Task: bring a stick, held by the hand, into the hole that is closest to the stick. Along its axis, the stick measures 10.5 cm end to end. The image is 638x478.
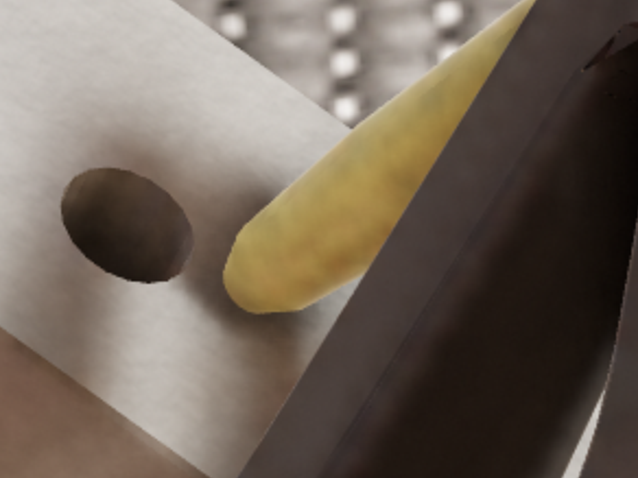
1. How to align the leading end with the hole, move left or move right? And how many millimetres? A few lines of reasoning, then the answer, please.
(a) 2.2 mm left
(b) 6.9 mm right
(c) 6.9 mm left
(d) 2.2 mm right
Leading end at (248, 285), hole at (128, 224)
Gap along the axis ≈ 1.6 mm
Pushed straight in, it lands at (239, 302)
Its miss has a component of 134.9 px right
Scale that way ≈ 19.49 px/mm
Offset = 134.9 / 19.49 = 6.9 mm
Answer: c

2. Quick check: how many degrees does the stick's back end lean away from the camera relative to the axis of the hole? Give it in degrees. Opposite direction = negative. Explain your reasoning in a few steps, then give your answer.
Leading end at (248, 285)
10 mm back along its center line: (342, 218)
If it were straight, that would be at (312, 177)
The difference has a component of 18.4 px towards the camera
At about 16.15 px/mm, that's 18.4 / 16.15 = 1.1 mm
Its back end leans asin(1.1 / 10) = 6° that way, so its leading end points away from the camera
Answer: -6

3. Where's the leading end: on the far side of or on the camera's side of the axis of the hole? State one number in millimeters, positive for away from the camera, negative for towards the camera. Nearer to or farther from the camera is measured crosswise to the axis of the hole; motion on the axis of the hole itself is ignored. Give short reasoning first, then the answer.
Leading end at (248, 285), hole at (128, 224)
Gap along the axis ≈ 1.6 mm
Pushed straight in, it lands at (239, 302)
Its miss has a component of 18.4 px towards the camera
Scale that way ≈ 15.9 px/mm
Offset = 18.4 / 15.9 = 1.2 mm
Answer: -1.2

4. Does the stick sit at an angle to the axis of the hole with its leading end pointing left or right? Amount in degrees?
13° left
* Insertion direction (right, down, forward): [-0.44, 0.62, 0.65]
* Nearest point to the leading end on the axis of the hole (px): (136, 207)
